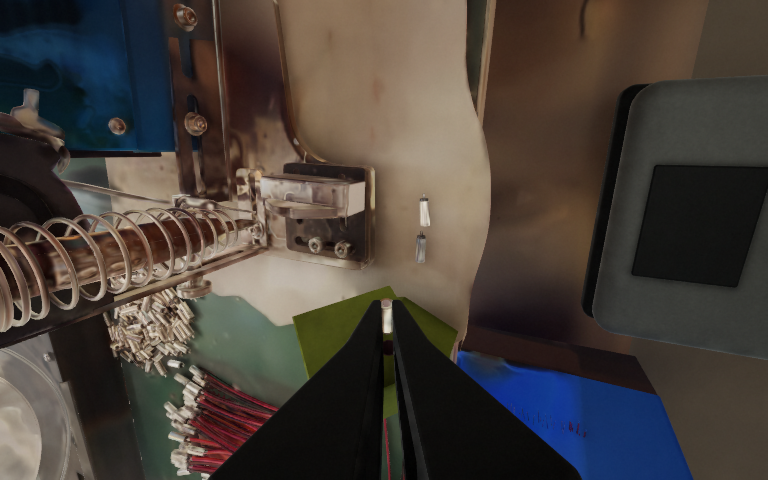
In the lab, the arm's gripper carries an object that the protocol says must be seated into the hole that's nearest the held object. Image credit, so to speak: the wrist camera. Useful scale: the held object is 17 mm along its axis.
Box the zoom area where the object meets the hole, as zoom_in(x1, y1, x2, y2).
zoom_in(340, 280, 440, 380)
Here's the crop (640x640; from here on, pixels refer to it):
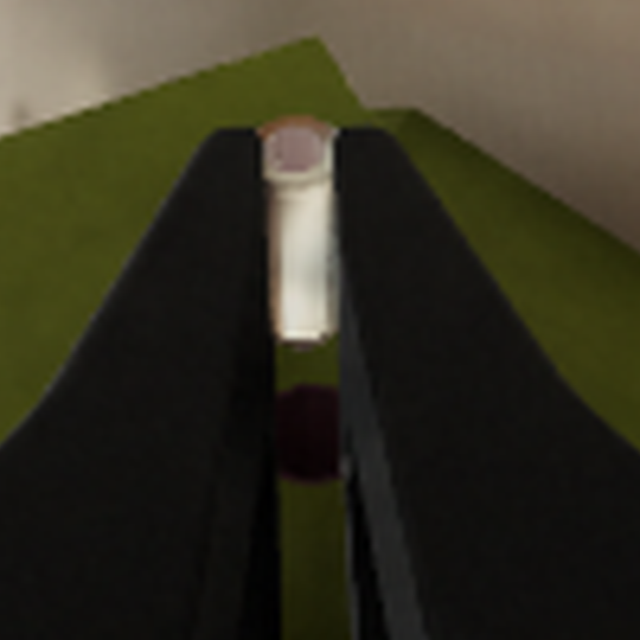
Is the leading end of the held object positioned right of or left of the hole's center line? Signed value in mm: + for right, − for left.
-0.2
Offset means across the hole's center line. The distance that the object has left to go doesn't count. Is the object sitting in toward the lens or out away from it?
in
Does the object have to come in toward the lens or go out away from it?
out
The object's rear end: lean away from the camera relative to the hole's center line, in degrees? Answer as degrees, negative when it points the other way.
-2
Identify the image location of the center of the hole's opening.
(311, 433)
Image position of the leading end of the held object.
(303, 344)
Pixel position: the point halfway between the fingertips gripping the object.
(301, 215)
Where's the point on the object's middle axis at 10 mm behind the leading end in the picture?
(298, 232)
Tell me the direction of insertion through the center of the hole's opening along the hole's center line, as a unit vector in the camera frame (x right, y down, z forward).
[0.03, 0.80, 0.60]
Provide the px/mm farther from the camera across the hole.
14.3
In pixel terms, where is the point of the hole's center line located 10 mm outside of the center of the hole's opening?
(307, 327)
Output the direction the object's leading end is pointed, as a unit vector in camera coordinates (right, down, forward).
[0.04, 0.78, 0.63]
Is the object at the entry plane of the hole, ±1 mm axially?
No
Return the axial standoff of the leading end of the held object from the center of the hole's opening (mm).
10.8
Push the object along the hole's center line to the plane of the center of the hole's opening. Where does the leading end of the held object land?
(308, 459)
